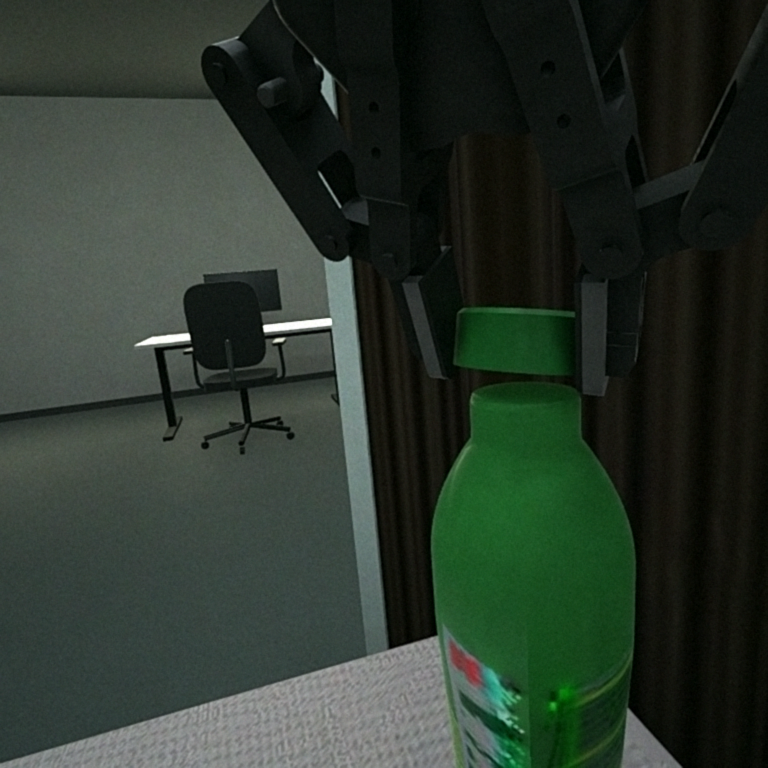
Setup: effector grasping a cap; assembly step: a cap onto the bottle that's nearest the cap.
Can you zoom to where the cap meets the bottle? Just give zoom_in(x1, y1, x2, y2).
zoom_in(410, 250, 640, 480)
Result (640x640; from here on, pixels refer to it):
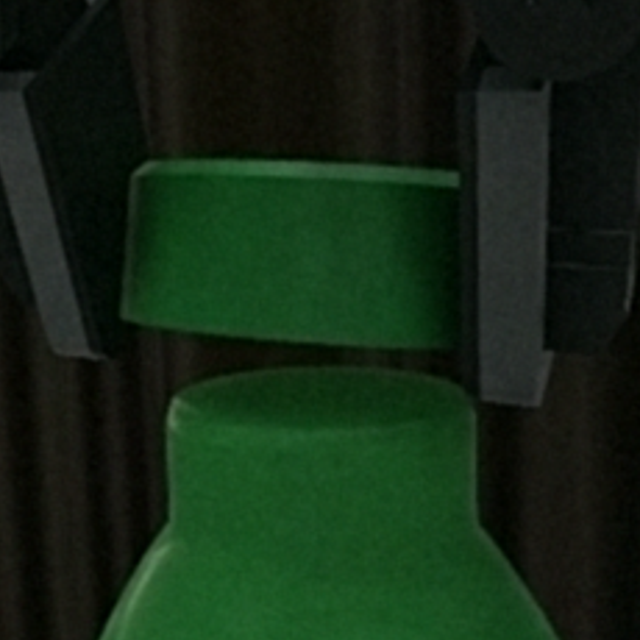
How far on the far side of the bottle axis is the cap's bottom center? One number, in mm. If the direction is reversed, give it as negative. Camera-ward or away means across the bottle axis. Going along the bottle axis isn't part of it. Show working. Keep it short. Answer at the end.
Bottom at [298, 329], bottle at [315, 396]
Gap along the axis ≈ 8.2 mm
Pushed straight on, it lands at [300, 399]
Its miss has a component of 2.8 px to the near side
Scale that way ≈ 2.07 px/mm
Offset = 2.8 / 2.07 = 1.4 mm
=> -1.4
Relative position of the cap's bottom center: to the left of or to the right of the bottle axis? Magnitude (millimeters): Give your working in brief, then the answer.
Bottom at [298, 329], bottle at [315, 396]
Gap along the axis ≈ 8.2 mm
Pushed straight on, it lands at [300, 399]
Its miss has a component of 14.7 px left
Scale that way ≈ 9.1 px/mm
Offset = 14.7 / 9.1 = 1.6 mm
=> left, 1.6 mm
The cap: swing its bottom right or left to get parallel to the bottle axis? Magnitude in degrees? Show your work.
Bottom at [298, 329]
10 mm back along its center line: [306, 240]
If it were straight, that would be at [296, 240]
The difference has a component of 10.7 px right
At about 9.32 px/mm, that's 10.7 / 9.32 = 1.1 mm
Its upper end leans asin(1.1 / 10) = 6° that way, so its bottom points left
=> right, 6°
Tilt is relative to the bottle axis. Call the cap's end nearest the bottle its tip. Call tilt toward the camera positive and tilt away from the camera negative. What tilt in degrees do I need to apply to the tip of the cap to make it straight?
-7°
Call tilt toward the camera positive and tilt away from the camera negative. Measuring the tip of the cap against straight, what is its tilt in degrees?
+7°
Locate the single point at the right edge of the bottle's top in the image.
[471, 393]
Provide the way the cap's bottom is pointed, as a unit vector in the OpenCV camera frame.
[-0.06, 0.99, 0.11]
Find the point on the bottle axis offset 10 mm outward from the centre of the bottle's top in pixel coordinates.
[313, 310]
